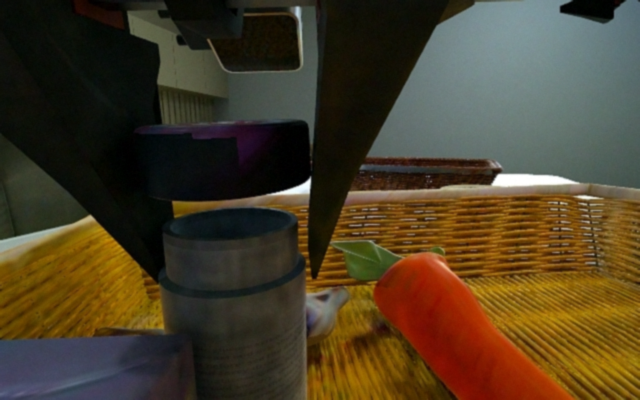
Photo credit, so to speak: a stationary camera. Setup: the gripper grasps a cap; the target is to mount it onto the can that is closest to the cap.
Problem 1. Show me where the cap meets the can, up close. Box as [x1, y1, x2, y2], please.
[70, 0, 360, 290]
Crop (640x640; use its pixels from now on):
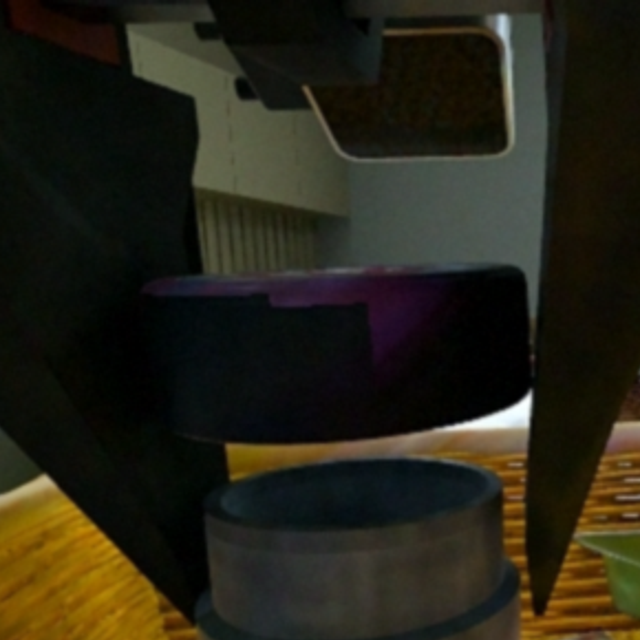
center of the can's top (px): (361, 486)
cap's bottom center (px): (358, 396)
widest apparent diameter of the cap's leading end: 371 px
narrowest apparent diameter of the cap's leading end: 74 px
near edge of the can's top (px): (363, 530)
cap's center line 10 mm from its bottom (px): (350, 325)
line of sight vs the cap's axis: 78°
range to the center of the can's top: 10.1 cm
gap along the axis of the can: 12.3 mm
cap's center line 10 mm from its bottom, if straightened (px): (354, 324)
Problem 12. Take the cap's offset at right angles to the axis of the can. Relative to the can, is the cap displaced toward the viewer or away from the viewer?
Away from the viewer
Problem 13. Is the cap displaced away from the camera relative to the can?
Yes
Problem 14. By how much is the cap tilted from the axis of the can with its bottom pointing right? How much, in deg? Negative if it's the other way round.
3
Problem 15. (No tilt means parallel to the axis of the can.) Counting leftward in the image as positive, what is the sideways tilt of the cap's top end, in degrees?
3°
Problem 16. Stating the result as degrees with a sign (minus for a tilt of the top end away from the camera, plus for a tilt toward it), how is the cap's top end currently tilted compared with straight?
+5°
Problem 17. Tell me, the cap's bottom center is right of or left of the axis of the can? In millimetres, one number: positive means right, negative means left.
0.3
